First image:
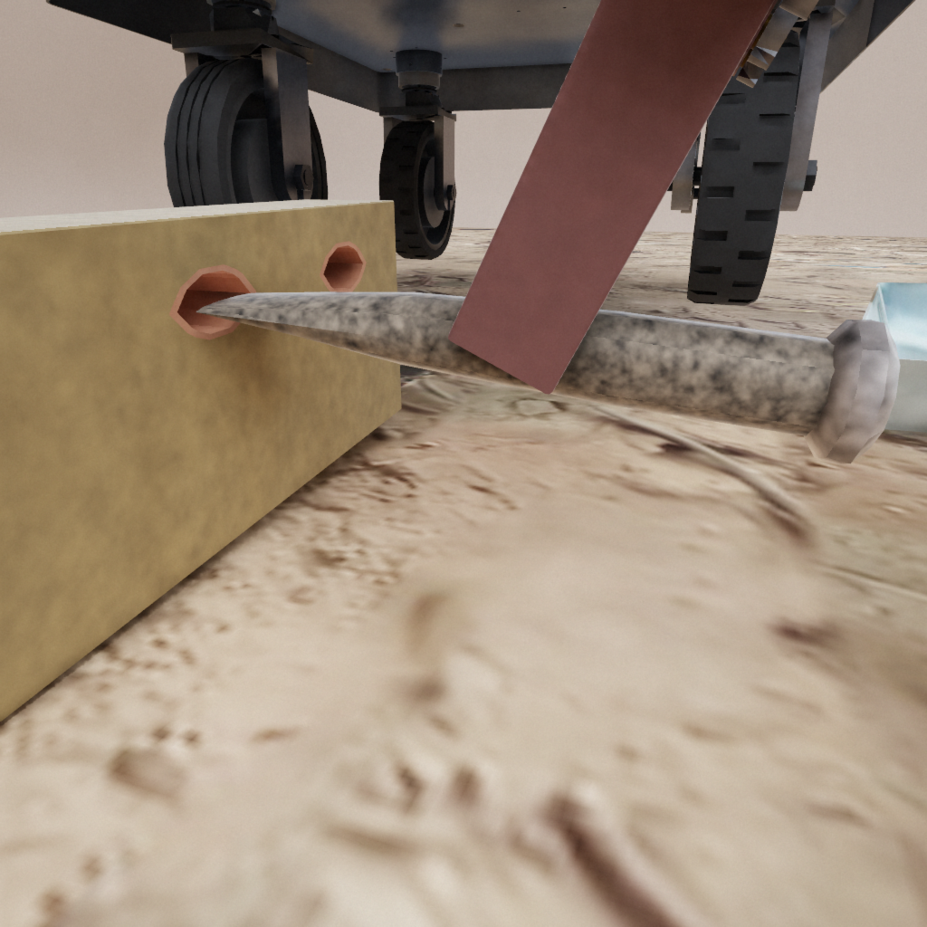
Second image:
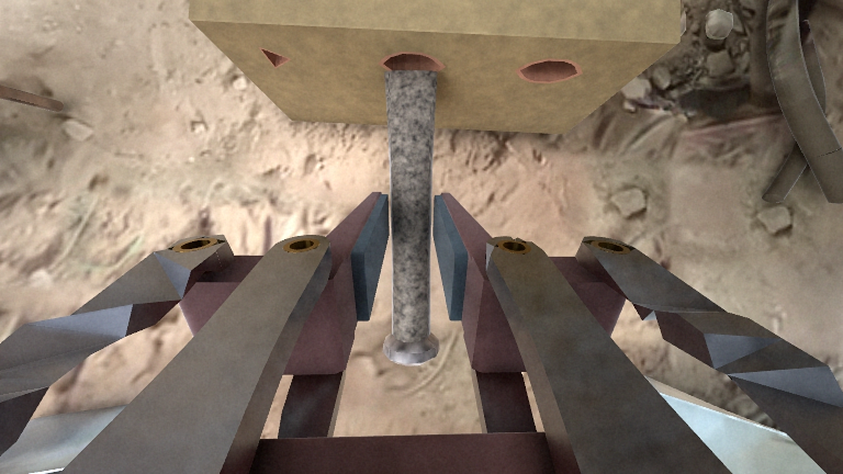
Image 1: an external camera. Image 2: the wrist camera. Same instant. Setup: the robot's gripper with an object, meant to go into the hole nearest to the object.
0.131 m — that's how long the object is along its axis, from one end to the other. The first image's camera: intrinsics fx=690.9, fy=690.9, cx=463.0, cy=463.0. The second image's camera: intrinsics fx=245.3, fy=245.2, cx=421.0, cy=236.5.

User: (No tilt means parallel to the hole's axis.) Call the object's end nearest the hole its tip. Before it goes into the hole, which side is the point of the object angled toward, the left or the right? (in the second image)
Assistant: It's angled toward the left.
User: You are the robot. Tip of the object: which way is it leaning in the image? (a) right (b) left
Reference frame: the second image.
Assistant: b
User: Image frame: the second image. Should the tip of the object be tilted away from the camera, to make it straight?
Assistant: Yes
